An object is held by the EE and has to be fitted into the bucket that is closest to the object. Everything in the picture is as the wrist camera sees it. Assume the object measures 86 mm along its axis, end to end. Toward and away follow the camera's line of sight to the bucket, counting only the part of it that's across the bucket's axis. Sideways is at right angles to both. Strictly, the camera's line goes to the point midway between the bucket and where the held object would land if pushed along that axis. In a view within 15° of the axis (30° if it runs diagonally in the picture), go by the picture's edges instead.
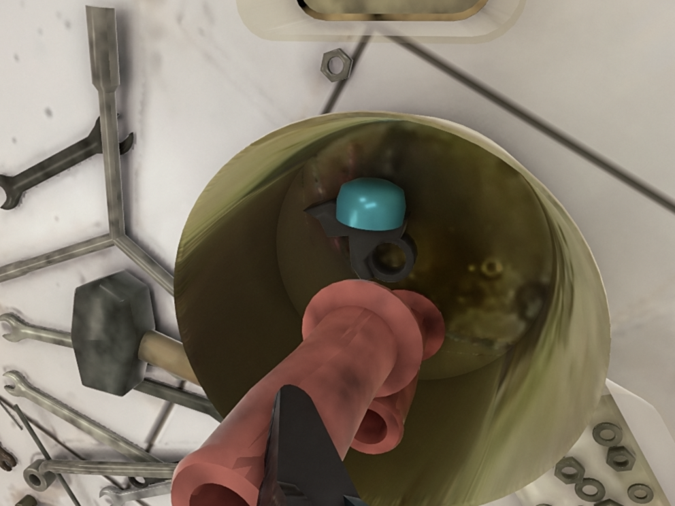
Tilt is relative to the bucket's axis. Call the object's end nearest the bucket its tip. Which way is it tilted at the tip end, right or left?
right

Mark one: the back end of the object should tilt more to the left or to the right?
right

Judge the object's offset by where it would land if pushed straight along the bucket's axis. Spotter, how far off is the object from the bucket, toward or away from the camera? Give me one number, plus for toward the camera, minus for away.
+8 mm

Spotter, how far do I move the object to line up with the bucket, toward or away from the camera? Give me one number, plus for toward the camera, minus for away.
-8 mm

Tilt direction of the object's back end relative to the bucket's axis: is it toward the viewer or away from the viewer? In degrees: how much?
Toward, 1 degree

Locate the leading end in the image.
(362,336)

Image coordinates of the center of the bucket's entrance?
(365,336)

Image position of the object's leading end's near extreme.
(387,286)

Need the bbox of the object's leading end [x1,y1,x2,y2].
[306, 278, 423, 392]

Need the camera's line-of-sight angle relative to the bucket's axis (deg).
32 degrees

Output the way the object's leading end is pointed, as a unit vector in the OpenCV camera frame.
[0.38, -0.27, 0.88]

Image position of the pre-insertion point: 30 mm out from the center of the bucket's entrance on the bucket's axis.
(342,380)

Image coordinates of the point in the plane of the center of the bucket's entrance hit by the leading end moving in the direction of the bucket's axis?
(371,318)
